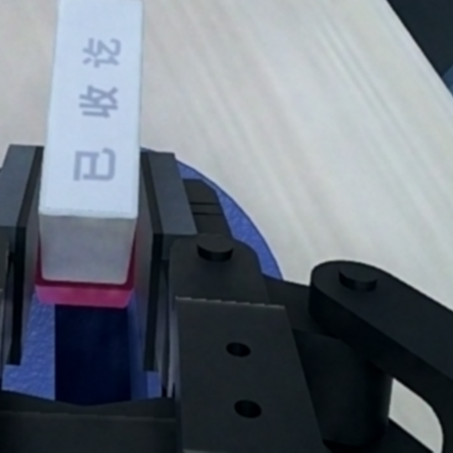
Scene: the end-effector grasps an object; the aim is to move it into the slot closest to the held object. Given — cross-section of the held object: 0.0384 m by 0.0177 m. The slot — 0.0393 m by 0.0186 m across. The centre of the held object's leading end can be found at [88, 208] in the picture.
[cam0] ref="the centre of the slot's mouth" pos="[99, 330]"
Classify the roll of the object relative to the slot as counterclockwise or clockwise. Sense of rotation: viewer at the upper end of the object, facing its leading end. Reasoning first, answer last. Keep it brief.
Across its leading end, its midline runs from [46, 205] to [130, 210]
Matched to the slot, that would run from [46, 209] to [130, 207]
So it's rolled about 5° clockwise
Answer: Clockwise
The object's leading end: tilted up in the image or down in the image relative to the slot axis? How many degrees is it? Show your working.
Leading end at [88, 208]
50 mm back along its center line: [93, 132]
If it were straight, that would be at [104, 110]
The difference has a component of 21.8 px down in the image
At about 5.88 px/mm, that's 21.8 / 5.88 = 3.7 mm
Its upper end leans asin(3.7 / 50) = 4° that way, so its leading end points up in the image
Answer: Up, 4 deg
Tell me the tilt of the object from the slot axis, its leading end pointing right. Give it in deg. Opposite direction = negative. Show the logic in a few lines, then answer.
Leading end at [88, 208]
50 mm back along its center line: [93, 132]
If it were straight, that would be at [104, 110]
The difference has a component of 10.7 px left
At about 6.3 px/mm, that's 10.7 / 6.3 = 1.7 mm
Its upper end leans asin(1.7 / 50) = 2° that way, so its leading end points right
Answer: 2
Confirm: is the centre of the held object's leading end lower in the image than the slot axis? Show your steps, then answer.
Leading end at [88, 208], slot at [99, 330]
Gap along the axis ≈ 10.4 mm
Pushed straight in, it lands at [86, 222]
Its miss has a component of 106.8 px up in the image
Scale that way ≈ 4.84 px/mm
Offset = 106.8 / 4.84 = 22.1 mm
Answer: No
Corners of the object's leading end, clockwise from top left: [53, 118], [133, 122], [127, 308], [38, 303]
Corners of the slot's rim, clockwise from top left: [54, 234], [139, 233], [150, 437], [54, 440]
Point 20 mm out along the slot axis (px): [106, 309]
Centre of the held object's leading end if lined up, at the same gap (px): [103, 320]
